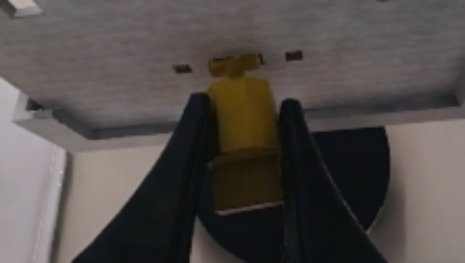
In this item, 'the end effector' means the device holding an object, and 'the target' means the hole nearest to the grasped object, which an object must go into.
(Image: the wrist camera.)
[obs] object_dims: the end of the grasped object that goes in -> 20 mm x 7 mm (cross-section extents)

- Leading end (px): (234, 60)
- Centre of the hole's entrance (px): (236, 62)
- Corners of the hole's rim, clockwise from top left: (207, 60), (260, 54), (264, 64), (213, 70)
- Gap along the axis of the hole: 2 mm
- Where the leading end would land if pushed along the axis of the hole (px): (234, 55)
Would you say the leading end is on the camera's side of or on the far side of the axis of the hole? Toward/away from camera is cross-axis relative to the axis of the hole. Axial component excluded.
Camera's side
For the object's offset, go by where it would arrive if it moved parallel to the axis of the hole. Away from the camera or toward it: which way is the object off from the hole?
toward
